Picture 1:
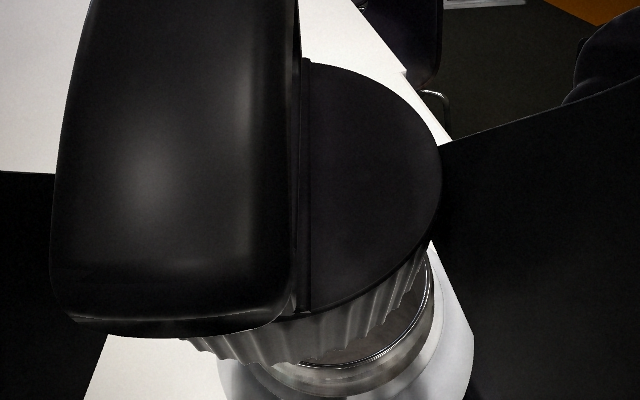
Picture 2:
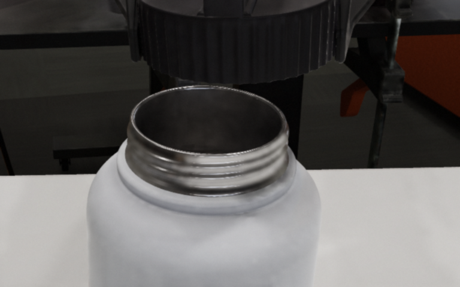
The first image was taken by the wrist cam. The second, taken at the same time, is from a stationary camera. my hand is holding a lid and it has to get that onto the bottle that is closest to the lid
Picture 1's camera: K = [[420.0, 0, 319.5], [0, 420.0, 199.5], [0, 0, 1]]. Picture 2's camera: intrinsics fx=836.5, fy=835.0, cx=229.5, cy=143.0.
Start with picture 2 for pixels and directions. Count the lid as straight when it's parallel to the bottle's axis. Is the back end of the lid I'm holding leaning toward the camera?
No.

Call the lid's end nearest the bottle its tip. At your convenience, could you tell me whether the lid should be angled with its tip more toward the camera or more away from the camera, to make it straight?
Away

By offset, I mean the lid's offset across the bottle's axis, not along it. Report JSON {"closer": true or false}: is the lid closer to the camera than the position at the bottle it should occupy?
{"closer": false}

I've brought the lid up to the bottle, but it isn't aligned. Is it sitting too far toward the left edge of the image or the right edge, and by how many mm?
The right edge, 9.7 mm

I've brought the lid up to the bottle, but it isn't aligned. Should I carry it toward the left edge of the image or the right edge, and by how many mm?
The left edge, 9.7 mm

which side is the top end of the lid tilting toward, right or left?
left
